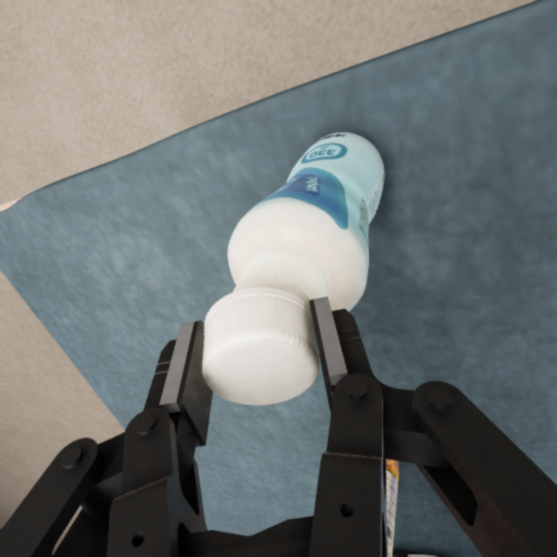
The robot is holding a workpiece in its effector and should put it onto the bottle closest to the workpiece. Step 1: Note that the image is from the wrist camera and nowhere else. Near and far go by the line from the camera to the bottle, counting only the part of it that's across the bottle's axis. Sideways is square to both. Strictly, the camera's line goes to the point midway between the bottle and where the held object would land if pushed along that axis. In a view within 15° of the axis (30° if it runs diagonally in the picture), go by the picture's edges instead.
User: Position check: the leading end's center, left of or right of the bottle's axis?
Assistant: Left
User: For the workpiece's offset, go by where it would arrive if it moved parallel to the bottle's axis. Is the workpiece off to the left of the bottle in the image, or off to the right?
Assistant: It's off to the left.
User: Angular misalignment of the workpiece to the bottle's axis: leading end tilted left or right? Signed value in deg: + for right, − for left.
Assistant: -22
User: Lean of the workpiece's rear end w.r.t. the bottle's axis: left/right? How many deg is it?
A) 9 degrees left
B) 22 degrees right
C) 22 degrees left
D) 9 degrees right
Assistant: B
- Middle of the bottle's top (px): [272, 311]
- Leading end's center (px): [259, 326]
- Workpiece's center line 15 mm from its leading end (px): [261, 360]
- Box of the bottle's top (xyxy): [231, 274, 316, 345]
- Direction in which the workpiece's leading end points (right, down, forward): [-0.07, -0.66, 0.75]
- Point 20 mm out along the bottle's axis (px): [254, 347]
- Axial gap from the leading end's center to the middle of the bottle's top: 10 mm
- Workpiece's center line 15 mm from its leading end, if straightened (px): [244, 355]
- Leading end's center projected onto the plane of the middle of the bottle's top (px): [268, 310]
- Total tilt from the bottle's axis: 22 degrees
